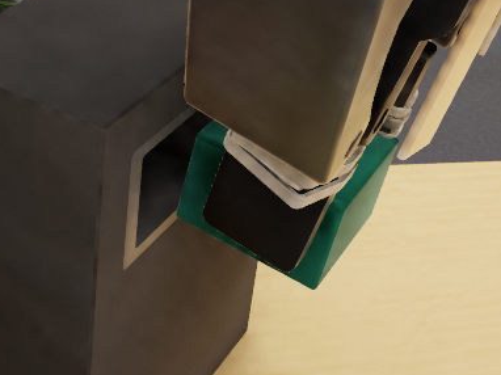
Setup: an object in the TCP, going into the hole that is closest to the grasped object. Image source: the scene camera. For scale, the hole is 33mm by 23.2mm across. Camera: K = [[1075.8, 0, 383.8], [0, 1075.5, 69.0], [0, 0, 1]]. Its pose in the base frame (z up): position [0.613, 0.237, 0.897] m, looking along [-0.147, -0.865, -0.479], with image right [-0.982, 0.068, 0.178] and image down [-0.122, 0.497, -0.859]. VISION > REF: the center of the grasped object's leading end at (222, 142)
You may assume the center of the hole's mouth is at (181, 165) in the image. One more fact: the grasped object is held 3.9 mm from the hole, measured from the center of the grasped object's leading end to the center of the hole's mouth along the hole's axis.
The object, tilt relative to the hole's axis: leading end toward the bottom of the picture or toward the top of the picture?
Up
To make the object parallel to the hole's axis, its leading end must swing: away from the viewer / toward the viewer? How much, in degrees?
4 deg away
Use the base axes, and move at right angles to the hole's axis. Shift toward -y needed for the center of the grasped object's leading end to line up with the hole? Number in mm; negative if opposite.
-9.1
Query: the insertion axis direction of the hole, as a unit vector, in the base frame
[0.90, -0.43, 0.00]
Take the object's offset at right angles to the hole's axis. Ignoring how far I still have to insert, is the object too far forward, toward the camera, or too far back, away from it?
It's too far back.
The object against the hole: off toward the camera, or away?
away
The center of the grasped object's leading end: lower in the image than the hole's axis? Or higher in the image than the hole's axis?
Higher
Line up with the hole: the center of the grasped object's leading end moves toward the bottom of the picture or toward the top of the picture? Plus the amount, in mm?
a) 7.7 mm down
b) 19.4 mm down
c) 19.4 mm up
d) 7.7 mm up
a
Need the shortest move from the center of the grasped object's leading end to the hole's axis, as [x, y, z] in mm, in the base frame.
[4.3, 9.1, -2.0]
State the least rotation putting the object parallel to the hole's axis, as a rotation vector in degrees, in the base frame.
[3, 6, 0]
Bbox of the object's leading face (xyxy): [173, 71, 267, 217]
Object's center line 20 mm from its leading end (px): (302, 182)
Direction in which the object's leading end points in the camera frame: [-0.89, -0.42, 0.18]
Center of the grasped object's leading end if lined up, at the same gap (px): (198, 171)
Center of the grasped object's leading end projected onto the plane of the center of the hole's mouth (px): (206, 136)
